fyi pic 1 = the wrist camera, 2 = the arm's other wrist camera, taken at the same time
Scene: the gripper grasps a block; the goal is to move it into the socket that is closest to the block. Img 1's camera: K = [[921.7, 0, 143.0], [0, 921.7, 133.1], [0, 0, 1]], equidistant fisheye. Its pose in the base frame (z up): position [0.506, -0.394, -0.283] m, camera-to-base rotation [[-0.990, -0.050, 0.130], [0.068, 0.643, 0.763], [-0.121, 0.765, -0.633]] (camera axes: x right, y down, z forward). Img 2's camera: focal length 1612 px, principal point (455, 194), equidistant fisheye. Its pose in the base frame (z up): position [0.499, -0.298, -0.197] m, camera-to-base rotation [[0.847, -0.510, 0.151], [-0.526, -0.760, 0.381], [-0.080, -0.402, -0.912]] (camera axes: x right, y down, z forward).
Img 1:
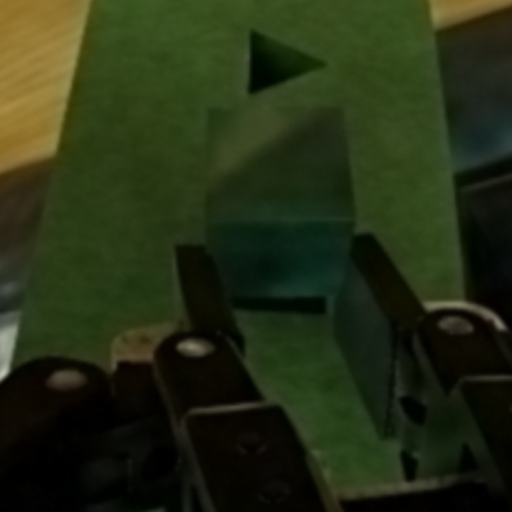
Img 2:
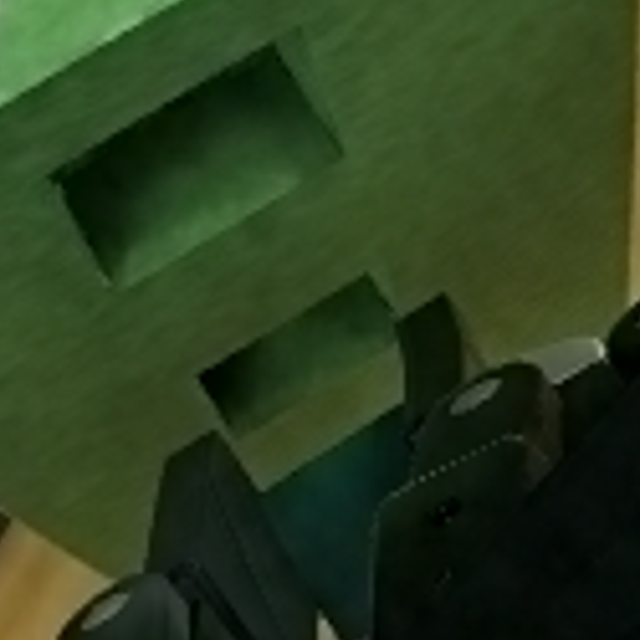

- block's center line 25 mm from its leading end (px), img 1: (278, 161)
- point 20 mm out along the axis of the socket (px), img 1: (273, 201)
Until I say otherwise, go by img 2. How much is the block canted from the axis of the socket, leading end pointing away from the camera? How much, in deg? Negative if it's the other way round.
-1
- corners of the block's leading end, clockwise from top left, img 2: (251, 497), (440, 375), (469, 425), (302, 533)
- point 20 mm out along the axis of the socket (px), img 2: (384, 486)
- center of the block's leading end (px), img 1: (272, 242)
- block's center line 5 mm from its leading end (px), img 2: (388, 494)
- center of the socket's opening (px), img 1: (268, 255)
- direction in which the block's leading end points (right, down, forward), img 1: [0.07, 0.65, 0.76]
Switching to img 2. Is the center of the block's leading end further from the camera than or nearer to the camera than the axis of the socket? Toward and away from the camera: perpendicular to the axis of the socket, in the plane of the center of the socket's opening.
nearer
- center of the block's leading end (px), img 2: (367, 459)
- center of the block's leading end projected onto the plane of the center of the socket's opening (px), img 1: (268, 289)
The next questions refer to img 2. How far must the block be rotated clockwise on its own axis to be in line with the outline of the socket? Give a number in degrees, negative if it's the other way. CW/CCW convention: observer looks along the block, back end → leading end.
4
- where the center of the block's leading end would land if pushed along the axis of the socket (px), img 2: (291, 337)
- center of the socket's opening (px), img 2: (304, 357)
